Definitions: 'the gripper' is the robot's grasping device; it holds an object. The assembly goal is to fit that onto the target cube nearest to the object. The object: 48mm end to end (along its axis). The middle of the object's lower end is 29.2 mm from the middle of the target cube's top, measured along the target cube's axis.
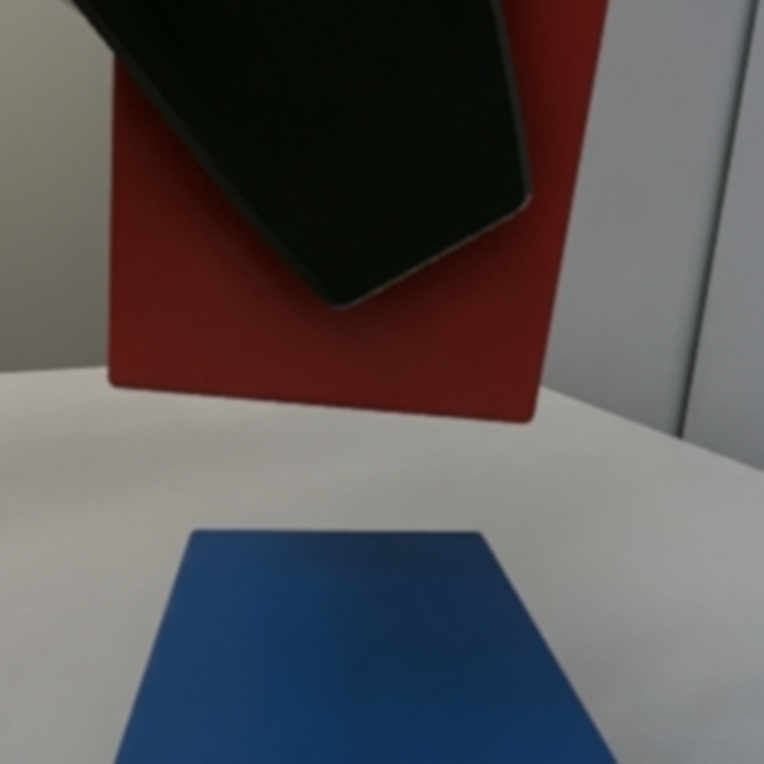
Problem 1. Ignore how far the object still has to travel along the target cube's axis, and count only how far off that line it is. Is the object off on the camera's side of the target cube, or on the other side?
the other side
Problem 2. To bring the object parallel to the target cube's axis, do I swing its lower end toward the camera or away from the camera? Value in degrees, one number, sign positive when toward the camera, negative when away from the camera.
-1.4
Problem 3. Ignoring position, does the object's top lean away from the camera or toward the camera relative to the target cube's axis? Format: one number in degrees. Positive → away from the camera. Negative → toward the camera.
1.4
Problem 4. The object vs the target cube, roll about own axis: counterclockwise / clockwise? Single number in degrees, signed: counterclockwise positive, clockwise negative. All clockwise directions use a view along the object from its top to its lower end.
-1.5
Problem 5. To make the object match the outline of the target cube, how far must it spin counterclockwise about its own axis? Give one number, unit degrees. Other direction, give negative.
1.5
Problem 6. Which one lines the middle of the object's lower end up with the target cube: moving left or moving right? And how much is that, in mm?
Right, 5.4 mm
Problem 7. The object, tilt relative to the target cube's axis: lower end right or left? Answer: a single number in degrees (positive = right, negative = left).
-4.1
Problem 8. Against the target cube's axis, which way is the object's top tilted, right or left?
Right
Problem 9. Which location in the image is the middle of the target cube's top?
[350, 622]
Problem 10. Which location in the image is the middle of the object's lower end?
[317, 361]
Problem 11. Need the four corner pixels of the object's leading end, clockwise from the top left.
[103, 391], [190, 322], [441, 344], [537, 429]
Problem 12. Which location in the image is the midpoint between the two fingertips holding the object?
[390, 237]
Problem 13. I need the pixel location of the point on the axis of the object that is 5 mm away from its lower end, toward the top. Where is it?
[321, 327]
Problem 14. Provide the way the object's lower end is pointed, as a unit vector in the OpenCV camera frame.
[-0.09, 0.97, 0.22]
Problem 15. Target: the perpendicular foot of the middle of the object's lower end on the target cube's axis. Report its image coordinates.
[358, 400]
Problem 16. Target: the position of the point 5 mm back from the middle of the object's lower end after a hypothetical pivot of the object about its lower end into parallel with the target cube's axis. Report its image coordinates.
[318, 327]
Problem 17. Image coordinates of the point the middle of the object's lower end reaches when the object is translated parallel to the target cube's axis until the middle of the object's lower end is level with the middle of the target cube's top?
[313, 543]
